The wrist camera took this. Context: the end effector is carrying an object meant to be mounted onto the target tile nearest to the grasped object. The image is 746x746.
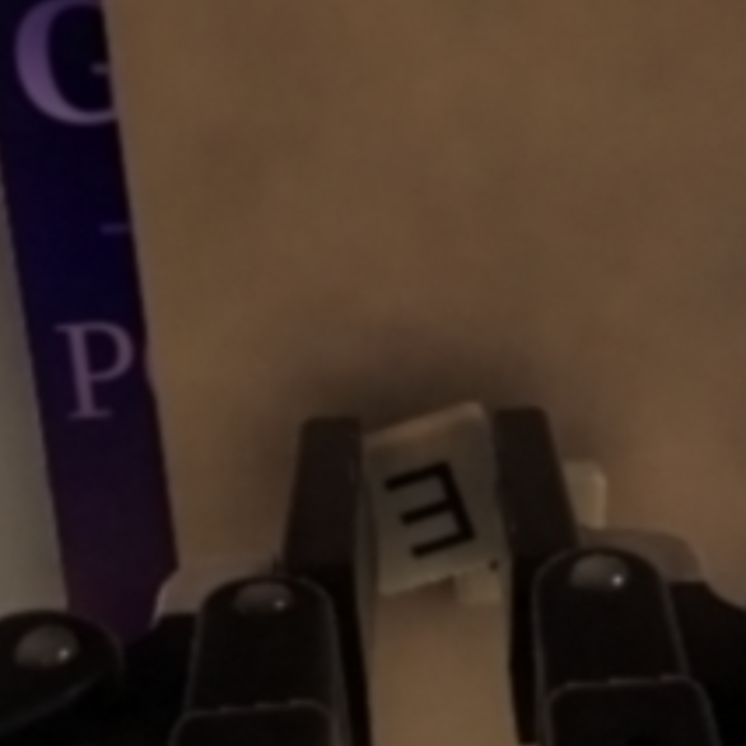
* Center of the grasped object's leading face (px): (428, 490)
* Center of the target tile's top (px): (531, 542)
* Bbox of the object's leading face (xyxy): [326, 396, 527, 580]
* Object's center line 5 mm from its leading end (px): (429, 509)
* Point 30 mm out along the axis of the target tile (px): (566, 688)
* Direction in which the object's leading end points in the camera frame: [-0.06, -0.38, 0.92]
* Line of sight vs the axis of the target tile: 34°
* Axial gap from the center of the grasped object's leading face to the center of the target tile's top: 5.0 mm
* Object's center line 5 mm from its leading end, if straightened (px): (431, 512)
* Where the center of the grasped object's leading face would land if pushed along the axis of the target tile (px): (425, 470)
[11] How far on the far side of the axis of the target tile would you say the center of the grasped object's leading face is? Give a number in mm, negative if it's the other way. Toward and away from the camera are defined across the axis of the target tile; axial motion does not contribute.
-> -13.5
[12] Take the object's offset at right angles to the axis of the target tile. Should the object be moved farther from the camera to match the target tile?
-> Yes
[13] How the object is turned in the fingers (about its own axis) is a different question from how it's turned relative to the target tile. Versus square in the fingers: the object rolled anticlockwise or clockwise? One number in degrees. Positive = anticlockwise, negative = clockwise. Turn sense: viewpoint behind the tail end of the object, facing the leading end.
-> 16
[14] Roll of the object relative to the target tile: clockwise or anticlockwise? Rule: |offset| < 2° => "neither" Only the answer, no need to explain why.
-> Anticlockwise
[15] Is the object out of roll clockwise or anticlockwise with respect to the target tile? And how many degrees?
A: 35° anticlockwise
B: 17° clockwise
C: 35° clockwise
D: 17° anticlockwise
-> D
